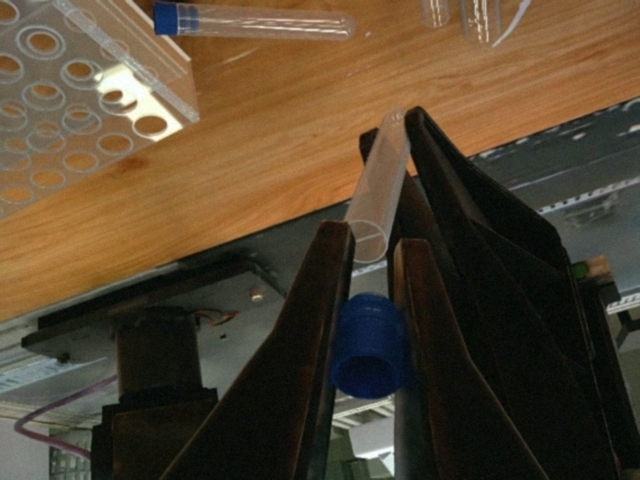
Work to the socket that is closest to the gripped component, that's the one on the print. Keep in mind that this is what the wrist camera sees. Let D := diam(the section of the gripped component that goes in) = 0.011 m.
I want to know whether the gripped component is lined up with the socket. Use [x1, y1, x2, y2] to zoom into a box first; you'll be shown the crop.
[250, 100, 520, 370]
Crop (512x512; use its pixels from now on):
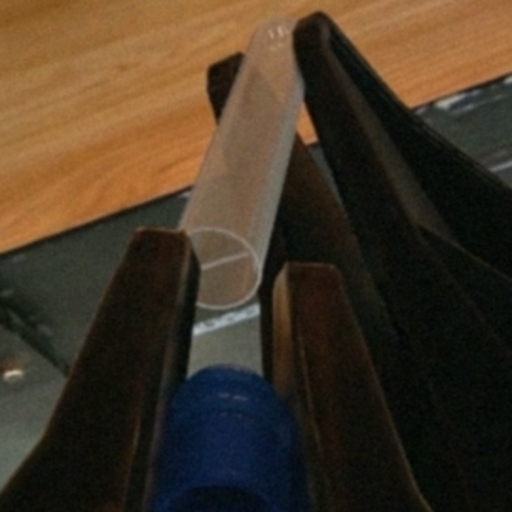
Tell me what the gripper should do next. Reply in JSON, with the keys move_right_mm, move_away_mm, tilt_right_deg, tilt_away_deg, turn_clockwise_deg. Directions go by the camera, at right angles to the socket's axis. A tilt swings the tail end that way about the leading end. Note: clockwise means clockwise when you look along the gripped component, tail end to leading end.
{"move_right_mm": -5.5, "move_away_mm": 3.1, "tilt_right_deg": -8, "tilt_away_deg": -4, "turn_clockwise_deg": 0}
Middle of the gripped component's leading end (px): [227, 396]
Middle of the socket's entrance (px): [212, 269]
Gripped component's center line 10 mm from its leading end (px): [223, 470]
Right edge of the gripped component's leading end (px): [279, 406]
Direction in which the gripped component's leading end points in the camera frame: [0.10, -0.62, 0.78]
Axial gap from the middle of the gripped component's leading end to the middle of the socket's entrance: 25.8 mm
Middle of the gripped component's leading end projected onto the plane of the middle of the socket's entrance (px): [261, 261]
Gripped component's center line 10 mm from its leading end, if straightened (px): [210, 462]
